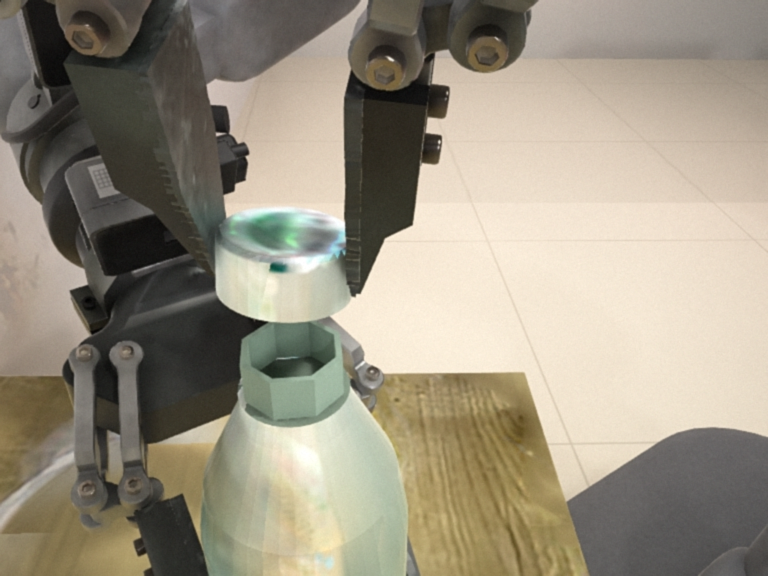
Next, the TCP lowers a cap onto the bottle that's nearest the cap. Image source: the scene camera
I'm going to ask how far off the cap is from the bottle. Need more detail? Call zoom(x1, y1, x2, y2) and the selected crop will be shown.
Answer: zoom(170, 210, 400, 440)
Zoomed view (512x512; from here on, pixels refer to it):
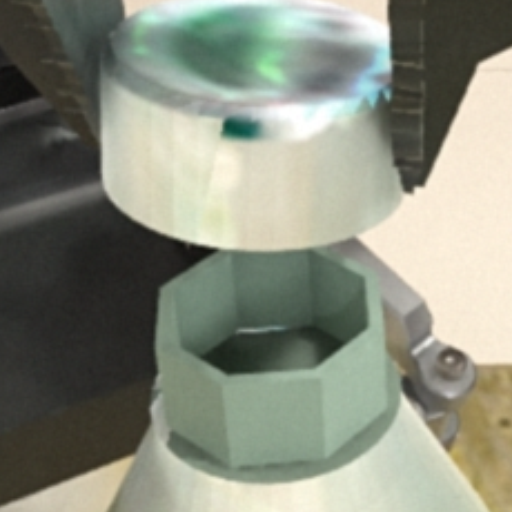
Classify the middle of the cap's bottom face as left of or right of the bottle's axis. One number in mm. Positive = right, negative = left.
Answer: -0.3
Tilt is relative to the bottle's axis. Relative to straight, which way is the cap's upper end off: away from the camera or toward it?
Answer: Its upper end is off away from the camera.
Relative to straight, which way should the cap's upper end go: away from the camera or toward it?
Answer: Its upper end should go toward the camera.
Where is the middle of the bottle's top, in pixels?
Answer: (270, 307)
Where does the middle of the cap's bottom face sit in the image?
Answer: (256, 178)
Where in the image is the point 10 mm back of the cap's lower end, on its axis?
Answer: (260, 87)
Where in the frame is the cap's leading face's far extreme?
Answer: (249, 114)
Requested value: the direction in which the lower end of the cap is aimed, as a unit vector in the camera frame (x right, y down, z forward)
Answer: [-0.10, 0.89, 0.45]
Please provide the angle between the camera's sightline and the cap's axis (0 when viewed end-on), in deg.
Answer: 63
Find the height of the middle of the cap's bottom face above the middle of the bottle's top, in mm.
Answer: 16.0
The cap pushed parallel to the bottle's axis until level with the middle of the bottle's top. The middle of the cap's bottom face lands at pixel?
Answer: (267, 303)
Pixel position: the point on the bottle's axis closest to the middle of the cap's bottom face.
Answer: (259, 182)
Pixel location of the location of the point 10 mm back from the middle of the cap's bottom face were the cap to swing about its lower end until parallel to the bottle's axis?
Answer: (249, 92)
